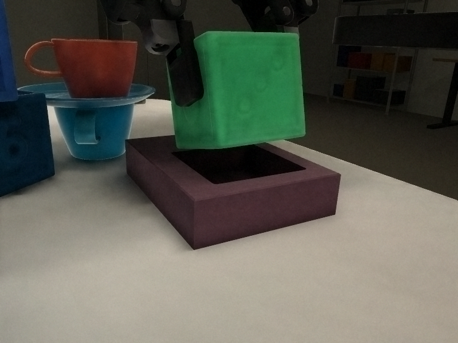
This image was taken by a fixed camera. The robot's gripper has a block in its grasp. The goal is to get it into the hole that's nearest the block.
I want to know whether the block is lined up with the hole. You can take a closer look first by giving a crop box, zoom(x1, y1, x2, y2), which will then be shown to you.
zoom(120, 0, 360, 240)
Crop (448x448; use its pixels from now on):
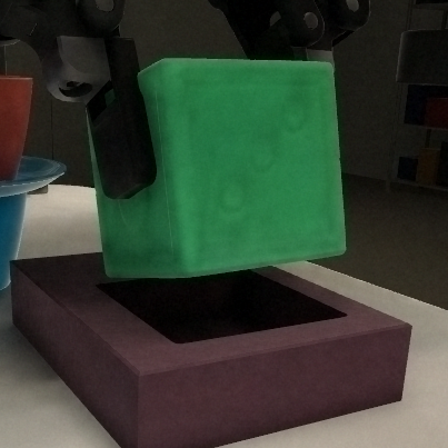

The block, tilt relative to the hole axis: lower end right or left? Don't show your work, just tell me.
right

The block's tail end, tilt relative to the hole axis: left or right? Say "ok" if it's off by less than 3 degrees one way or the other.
left

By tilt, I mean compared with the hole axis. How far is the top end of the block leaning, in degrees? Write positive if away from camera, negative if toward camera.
+11.8°

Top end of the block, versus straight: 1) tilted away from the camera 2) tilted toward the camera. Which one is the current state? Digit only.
1

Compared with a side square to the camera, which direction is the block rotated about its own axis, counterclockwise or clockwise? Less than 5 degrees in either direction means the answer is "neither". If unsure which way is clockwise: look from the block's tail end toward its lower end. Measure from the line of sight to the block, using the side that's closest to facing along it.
counterclockwise

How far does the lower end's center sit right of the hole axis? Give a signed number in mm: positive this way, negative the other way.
1

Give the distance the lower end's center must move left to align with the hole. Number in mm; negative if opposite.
1

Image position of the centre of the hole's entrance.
[216, 299]

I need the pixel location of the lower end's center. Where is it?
[220, 267]

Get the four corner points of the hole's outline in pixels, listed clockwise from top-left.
[92, 284], [244, 267], [351, 315], [176, 345]

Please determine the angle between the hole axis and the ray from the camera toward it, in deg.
72.5 degrees

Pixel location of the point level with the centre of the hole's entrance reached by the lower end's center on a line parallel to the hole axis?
[219, 299]

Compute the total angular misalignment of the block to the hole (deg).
14.8 degrees
